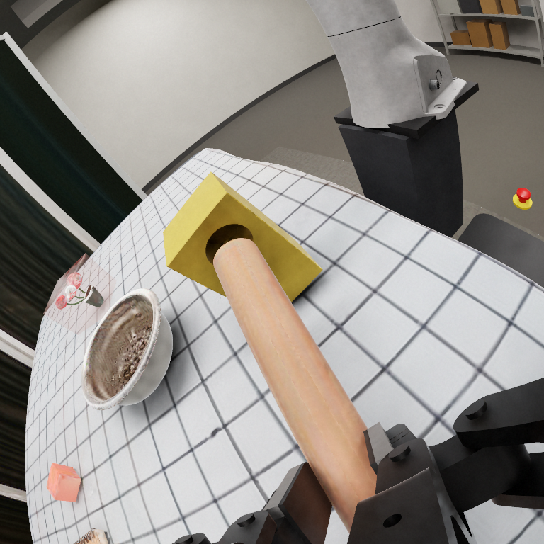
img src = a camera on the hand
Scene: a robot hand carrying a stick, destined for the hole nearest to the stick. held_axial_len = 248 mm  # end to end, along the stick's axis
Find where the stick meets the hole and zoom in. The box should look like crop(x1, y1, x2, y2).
crop(120, 160, 380, 420)
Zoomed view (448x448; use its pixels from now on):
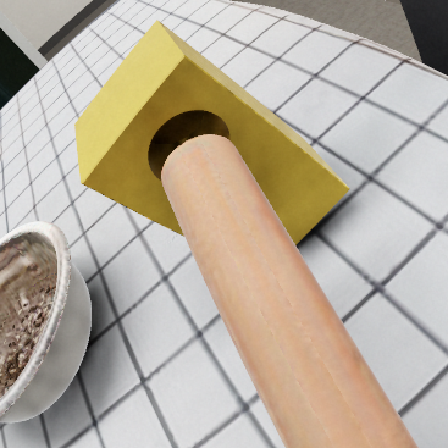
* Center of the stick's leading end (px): (196, 161)
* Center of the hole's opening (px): (189, 149)
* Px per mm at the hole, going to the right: 2.7
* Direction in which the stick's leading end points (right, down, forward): [-0.42, -0.70, 0.58]
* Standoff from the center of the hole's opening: 18.2 mm
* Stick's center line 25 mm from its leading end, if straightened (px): (218, 205)
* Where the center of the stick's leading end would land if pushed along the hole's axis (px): (182, 136)

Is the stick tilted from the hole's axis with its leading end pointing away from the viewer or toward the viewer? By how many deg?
13° toward

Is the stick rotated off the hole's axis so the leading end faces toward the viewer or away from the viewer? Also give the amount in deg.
13° toward

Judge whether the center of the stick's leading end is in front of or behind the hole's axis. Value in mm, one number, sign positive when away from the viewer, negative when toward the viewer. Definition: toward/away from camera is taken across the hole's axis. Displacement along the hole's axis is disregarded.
-6.4

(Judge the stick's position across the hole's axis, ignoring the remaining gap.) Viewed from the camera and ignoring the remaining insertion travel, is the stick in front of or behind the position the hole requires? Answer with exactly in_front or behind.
in_front
